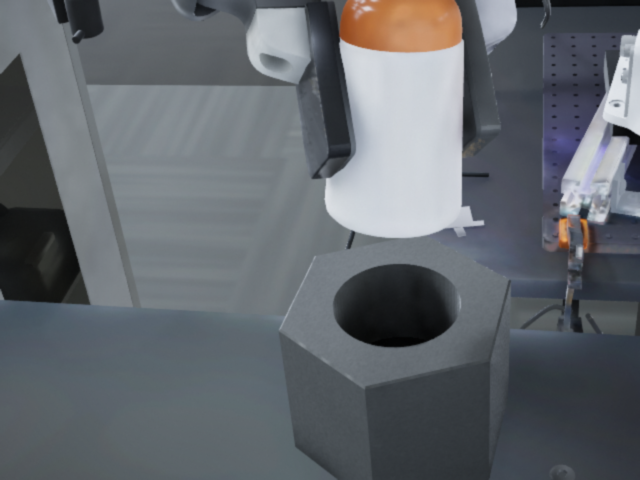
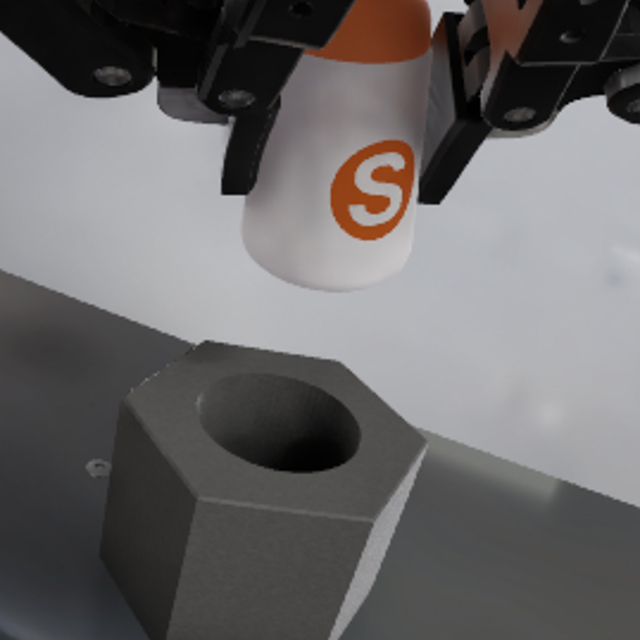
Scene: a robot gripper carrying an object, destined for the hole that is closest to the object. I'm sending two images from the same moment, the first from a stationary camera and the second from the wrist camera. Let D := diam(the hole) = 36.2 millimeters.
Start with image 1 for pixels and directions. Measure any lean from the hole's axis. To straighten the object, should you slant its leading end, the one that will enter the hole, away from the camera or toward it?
away
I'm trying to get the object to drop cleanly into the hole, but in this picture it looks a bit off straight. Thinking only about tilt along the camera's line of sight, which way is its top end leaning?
Away from the camera
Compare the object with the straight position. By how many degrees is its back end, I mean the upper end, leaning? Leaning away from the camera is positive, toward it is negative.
+12°
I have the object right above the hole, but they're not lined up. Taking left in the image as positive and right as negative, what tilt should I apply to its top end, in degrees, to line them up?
5°
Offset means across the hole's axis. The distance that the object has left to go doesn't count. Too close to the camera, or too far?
Too close.
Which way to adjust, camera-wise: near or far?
Far.
